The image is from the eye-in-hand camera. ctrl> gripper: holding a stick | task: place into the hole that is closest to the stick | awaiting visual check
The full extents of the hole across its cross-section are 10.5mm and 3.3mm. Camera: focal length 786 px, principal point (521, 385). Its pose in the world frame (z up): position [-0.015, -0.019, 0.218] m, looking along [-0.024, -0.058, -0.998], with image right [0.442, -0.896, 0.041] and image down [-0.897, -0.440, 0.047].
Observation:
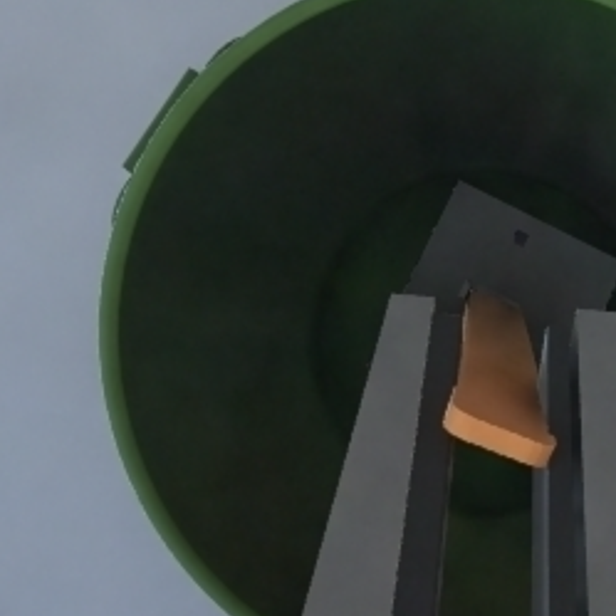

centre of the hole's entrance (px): (489, 300)
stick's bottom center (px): (494, 304)
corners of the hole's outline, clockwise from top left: (466, 278), (520, 305), (512, 322), (458, 295)
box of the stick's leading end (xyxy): [467, 288, 521, 319]
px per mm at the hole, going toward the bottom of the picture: 5.8
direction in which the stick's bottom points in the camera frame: [-0.04, -0.25, 0.97]
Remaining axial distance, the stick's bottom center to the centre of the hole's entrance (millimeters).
Hard to tell when looking along the axis: about 0 to 13 mm. A side view would help.
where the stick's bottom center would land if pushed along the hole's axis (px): (494, 305)
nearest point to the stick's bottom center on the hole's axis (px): (489, 299)
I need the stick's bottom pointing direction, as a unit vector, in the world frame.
[0.18, 0.09, -0.98]
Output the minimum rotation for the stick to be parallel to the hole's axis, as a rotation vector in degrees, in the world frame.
[-5, 10, 0]
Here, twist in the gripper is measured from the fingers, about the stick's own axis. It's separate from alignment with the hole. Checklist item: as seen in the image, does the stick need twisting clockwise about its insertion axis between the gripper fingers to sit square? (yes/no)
No
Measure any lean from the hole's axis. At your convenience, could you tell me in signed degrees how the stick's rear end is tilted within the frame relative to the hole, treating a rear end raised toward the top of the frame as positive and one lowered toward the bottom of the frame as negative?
-12°
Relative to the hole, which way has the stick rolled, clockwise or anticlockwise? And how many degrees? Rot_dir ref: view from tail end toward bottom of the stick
anticlockwise, 4 degrees
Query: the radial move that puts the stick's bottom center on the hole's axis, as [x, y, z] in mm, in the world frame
[0.4, 1.1, 0.0]
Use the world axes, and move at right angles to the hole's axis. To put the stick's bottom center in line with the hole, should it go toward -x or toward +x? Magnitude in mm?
+x, 0.4 mm
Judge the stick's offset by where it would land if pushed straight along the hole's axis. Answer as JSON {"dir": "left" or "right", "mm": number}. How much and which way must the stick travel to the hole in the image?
{"dir": "left", "mm": 0.8}
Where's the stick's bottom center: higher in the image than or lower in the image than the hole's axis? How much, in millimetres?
lower, 0.8 mm
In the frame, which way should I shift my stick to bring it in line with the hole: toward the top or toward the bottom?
top
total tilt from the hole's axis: 12 degrees
